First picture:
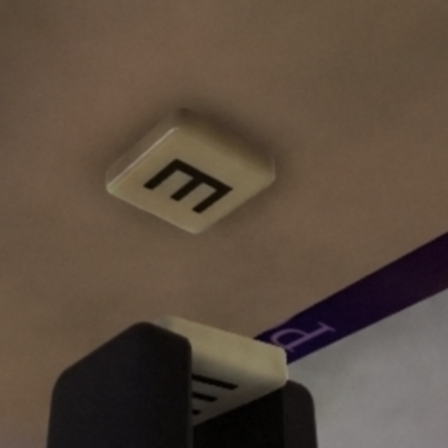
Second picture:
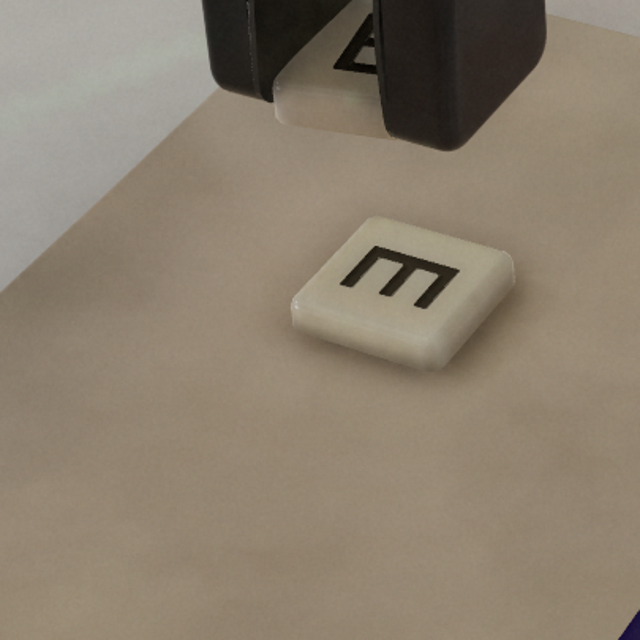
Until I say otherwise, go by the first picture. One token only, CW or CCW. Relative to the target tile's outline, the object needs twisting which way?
CW
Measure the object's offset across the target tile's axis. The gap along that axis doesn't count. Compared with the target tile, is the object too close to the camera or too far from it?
Too far
